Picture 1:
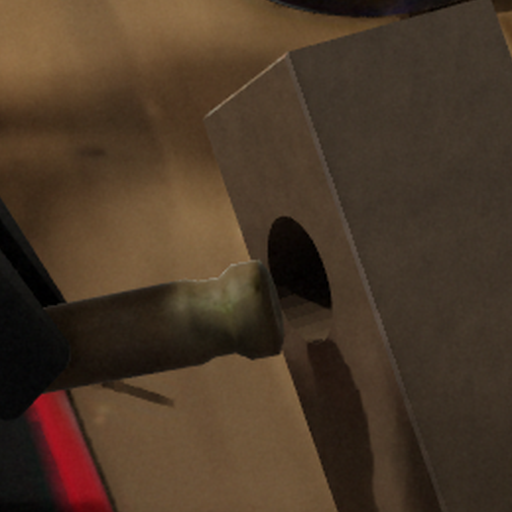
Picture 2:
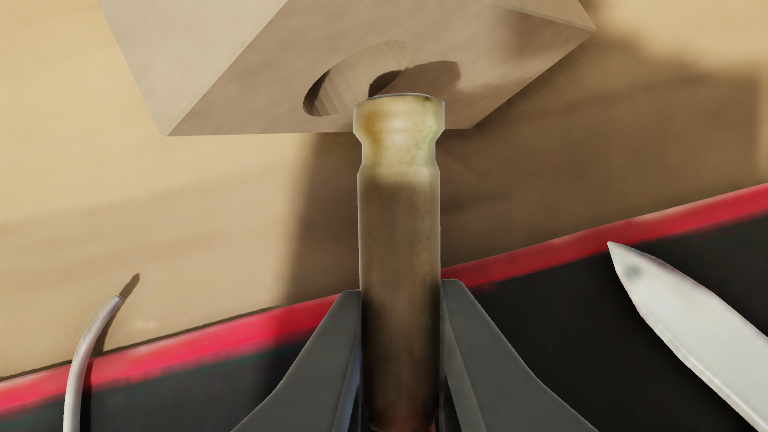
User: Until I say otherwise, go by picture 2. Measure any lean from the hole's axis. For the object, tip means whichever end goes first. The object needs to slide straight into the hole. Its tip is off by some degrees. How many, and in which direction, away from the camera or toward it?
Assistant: 8 degrees, toward the camera.

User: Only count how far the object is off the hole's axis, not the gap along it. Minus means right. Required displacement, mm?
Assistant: 4 mm

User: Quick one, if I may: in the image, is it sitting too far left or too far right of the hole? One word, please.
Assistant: right

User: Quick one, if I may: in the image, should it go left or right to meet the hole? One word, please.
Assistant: left

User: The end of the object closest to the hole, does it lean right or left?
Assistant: It leans right.
